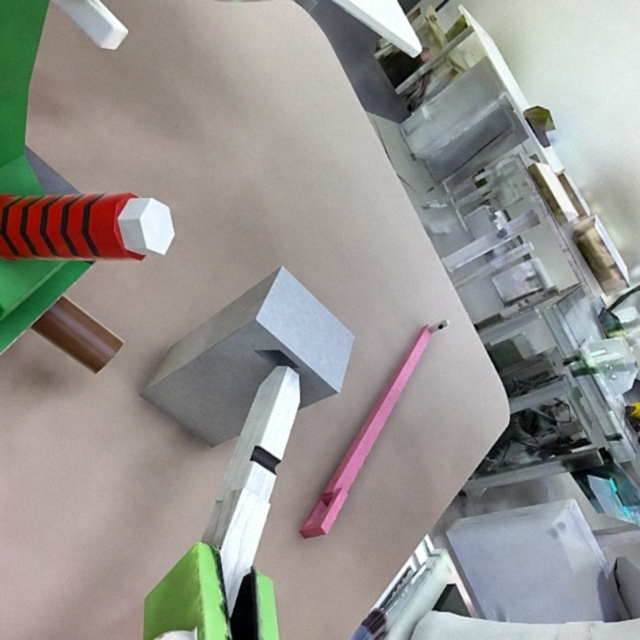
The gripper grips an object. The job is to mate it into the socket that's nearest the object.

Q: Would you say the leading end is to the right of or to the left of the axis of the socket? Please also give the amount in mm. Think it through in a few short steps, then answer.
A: Leading end at [288, 370], socket at [277, 359]
Gap along the axis ≈ 2.0 mm
Pushed straight in, it lands at [289, 366]
Its miss has a component of 14.4 px to the right
Scale that way ≈ 2.43 px/mm
Offset = 14.4 / 2.43 = 5.9 mm
Final answer: right, 5.9 mm
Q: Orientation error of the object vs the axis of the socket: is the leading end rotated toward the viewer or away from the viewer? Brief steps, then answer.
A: If it were straight, the object would be seen about 51° from end-on
It's seen about 54° from end-on
Its back end leans 54 - 51 = 3° away from the viewer, so its leading end points toward the viewer
Final answer: toward
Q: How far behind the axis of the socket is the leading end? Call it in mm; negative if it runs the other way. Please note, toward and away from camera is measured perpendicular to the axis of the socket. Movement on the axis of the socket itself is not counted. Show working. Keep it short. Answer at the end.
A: Leading end at [288, 370], socket at [277, 359]
Gap along the axis ≈ 2.0 mm
Pushed straight in, it lands at [289, 366]
Its miss has a component of 2.2 px away from the viewer
Scale that way ≈ 1.57 px/mm
Offset = 2.2 / 1.57 = 1.4 mm
Final answer: 1.4
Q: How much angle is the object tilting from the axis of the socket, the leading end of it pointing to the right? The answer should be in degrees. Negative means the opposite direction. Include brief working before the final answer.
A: Leading end at [288, 370]
50 mm back along its center line: [248, 483]
If it were straight, that would be at [246, 479]
The difference has a component of 3.2 px to the right
At about 2.97 px/mm, that's 3.2 / 2.97 = 1.1 mm
Its back end leans asin(1.1 / 50) = 1° that way, so its leading end points to the left
Final answer: -1
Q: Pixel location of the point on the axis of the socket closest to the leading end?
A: [275, 362]
